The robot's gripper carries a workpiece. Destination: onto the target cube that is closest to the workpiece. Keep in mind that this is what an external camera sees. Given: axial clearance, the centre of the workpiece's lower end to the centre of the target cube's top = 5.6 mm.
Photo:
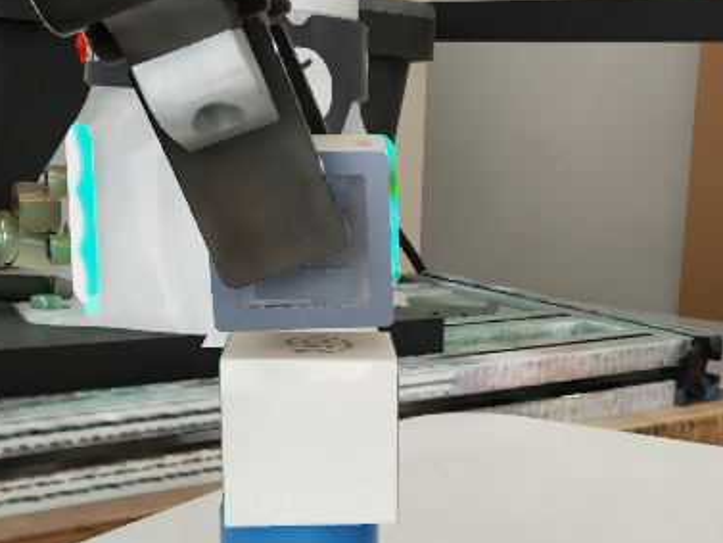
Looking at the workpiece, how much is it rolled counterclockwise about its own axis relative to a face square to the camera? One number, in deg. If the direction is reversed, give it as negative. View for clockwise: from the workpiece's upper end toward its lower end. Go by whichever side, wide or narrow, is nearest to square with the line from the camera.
-2

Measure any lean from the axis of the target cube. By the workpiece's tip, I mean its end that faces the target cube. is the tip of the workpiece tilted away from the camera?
yes

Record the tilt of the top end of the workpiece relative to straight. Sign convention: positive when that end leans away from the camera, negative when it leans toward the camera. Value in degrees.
-4°

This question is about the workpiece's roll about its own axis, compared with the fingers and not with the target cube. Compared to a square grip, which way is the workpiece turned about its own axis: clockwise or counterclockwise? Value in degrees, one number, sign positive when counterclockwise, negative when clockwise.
2

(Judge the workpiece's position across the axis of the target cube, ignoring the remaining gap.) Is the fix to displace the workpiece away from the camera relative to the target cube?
No

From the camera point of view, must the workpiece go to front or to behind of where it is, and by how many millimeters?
To front, 3.2 mm

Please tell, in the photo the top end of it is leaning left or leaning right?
left

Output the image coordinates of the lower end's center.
[307, 309]

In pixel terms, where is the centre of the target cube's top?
[310, 343]

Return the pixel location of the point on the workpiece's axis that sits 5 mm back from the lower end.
[306, 283]

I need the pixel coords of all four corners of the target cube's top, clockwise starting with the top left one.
[229, 327], [390, 331], [399, 360], [217, 357]

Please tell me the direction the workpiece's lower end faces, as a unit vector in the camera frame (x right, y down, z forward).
[-0.02, 0.96, 0.29]

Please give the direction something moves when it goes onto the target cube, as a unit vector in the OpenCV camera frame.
[-0.06, 0.97, 0.22]

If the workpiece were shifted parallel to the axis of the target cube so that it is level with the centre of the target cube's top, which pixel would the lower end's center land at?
[307, 340]
